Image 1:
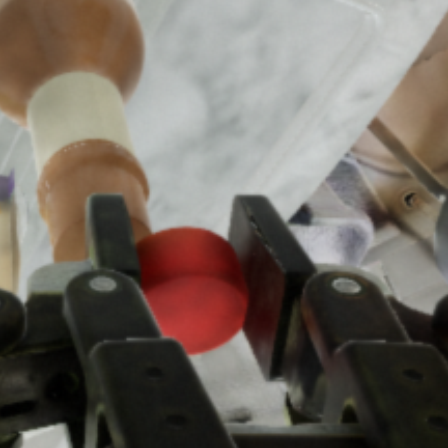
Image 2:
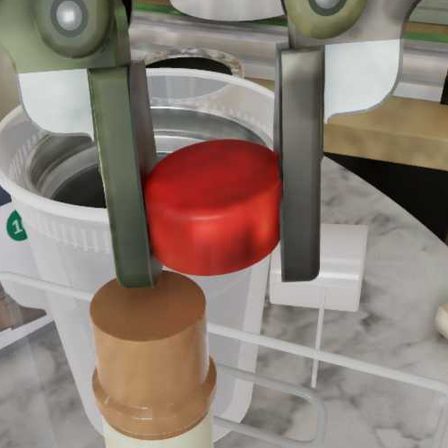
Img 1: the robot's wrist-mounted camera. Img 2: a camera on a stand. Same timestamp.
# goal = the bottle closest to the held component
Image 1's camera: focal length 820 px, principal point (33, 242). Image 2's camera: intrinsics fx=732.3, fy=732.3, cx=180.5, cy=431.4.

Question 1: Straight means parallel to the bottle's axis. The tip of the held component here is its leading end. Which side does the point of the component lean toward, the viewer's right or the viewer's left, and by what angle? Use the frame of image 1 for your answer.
The viewer's right, 4.0°
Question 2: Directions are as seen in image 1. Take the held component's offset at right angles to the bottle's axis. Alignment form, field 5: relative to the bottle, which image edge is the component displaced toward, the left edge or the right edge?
Right edge
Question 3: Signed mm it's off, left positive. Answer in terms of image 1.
-14.1 mm
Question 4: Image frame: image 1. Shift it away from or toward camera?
Away
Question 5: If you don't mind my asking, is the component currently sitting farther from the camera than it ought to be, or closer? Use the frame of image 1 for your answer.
closer
